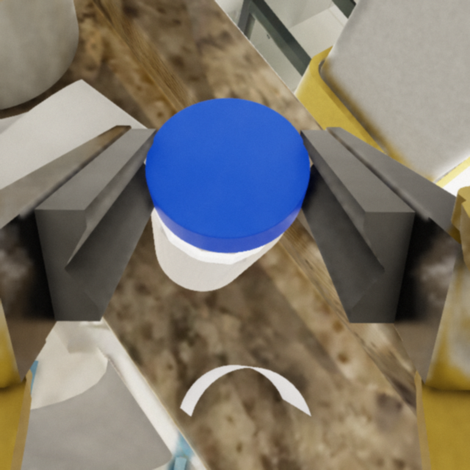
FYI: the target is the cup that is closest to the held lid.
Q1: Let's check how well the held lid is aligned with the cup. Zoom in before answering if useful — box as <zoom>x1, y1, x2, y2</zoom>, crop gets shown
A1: <zoom>90, 100, 330, 340</zoom>
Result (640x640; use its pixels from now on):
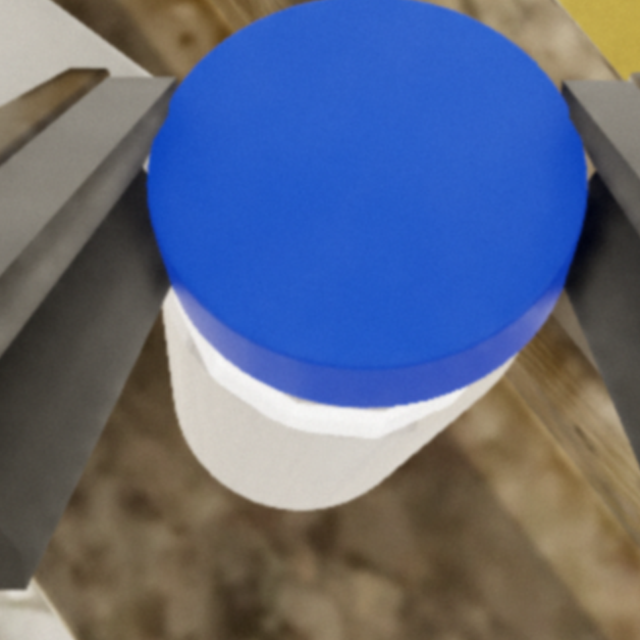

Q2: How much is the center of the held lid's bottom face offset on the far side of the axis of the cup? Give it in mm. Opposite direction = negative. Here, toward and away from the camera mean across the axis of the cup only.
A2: +2.8
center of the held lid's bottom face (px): (368, 217)
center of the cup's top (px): (350, 258)
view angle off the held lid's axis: 31 degrees
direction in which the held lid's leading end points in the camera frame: [-0.01, 0.40, 0.92]
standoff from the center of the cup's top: 5.8 mm
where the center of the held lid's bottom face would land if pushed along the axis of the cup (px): (359, 238)
